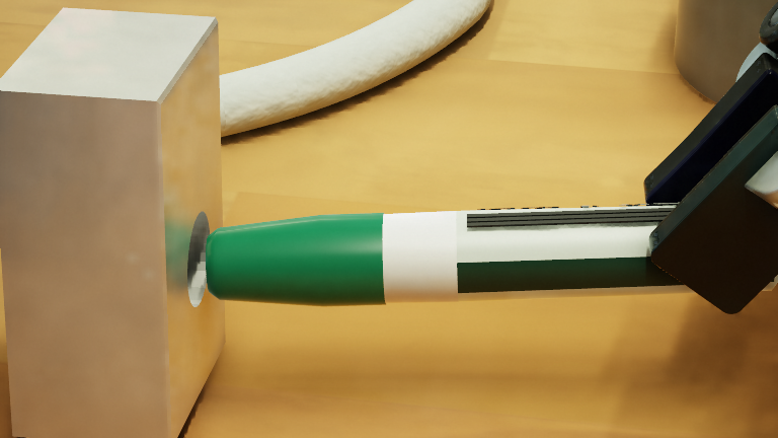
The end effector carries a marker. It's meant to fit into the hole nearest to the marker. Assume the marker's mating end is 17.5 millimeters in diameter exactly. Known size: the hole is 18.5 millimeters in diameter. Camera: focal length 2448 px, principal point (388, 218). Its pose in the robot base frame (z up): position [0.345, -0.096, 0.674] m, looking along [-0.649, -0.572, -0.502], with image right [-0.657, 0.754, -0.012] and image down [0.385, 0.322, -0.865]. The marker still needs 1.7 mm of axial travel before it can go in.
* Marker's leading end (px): (209, 264)
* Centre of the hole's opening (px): (198, 259)
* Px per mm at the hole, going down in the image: 5.2
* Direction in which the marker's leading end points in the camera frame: [-1.00, 0.02, 0.05]
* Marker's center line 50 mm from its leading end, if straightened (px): (465, 284)
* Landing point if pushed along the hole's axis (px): (200, 263)
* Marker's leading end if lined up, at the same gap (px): (207, 259)

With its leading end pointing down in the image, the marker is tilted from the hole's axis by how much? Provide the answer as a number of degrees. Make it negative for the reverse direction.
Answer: 6

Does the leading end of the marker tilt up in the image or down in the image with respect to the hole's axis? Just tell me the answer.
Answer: Down

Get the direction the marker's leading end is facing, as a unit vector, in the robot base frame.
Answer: [0.63, -0.77, -0.03]

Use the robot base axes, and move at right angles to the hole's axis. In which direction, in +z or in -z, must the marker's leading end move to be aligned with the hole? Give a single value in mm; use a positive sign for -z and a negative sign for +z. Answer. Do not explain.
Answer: -1.5

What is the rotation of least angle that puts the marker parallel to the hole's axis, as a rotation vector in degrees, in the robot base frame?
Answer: [-2, -1, -8]

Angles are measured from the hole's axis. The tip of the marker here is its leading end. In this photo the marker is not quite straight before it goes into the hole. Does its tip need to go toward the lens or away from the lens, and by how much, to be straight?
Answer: Away from the lens, 6°

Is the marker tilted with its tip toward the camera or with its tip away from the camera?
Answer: It's tilted 6° with its tip toward the camera.

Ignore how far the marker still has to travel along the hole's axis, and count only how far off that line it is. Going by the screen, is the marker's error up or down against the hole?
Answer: The error is down on the screen.

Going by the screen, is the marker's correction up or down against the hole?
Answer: The correction is up on the screen.
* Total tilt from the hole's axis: 8°
